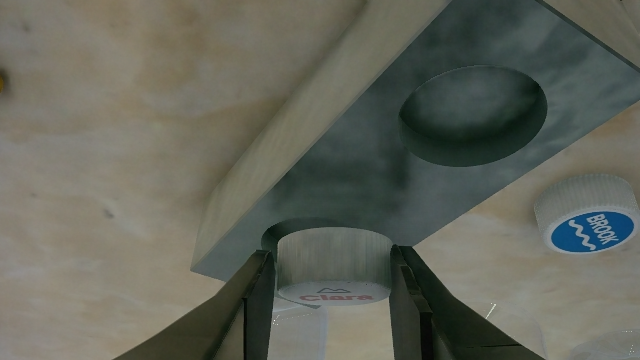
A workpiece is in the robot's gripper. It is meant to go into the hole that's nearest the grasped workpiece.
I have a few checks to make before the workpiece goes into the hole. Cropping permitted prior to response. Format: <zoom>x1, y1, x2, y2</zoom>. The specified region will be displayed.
<zoom>180, 40, 480, 340</zoom>
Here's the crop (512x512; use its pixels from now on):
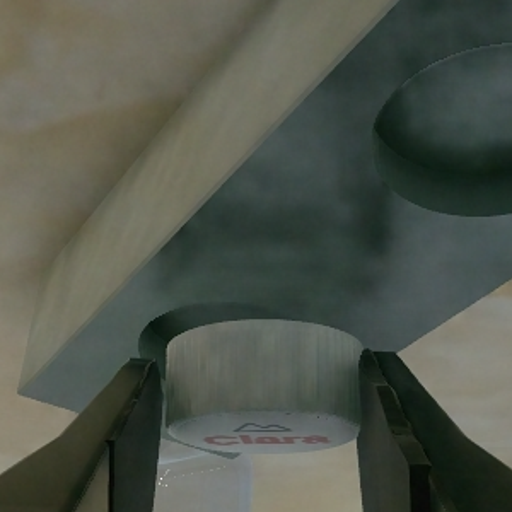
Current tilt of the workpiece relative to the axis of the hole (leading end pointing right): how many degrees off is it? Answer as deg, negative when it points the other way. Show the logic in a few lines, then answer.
Leading end at x=264, y=352
10 mm back along its center line: x=264, y=415
If it were straight, that would be at x=263, y=409
The difference has a component of 2.1 px right
At about 6.62 px/mm, that's 2.1 / 6.62 = 0.3 mm
Its back end leans asin(0.3 / 10) = 2° that way, so its leading end points left
Answer: -2
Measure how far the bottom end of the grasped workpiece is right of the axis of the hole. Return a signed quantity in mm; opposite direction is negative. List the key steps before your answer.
Leading end at x=264, y=352, hole at x=228, y=352
Gap along the axis ≈ 7.5 mm
Pushed straight in, it lands at x=266, y=312
Its miss has a component of 36.1 px right
Scale that way ≈ 5.99 px/mm
Offset = 36.1 / 5.99 = 6.0 mm
Answer: +6.0
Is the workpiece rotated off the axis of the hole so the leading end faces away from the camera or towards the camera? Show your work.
If it were straight, the workpiece would be seen about 59° from end-on
It's seen about 72° from end-on
Its back end leans 72 - 59 = 13° away from the camera, so its leading end points towards the camera
Answer: towards
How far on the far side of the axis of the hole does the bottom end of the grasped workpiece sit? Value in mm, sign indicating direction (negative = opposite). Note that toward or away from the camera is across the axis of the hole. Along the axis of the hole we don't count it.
-13.2
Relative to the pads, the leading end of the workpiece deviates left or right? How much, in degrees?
0°
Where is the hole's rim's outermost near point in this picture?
x=228, y=302
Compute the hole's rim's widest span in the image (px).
181
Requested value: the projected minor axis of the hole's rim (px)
93
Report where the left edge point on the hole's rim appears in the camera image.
x=137, y=348
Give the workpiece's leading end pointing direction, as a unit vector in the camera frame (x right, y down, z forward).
[0.01, -0.91, 0.41]
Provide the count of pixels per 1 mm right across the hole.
5.8
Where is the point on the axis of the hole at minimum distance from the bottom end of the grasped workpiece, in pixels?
x=226, y=391
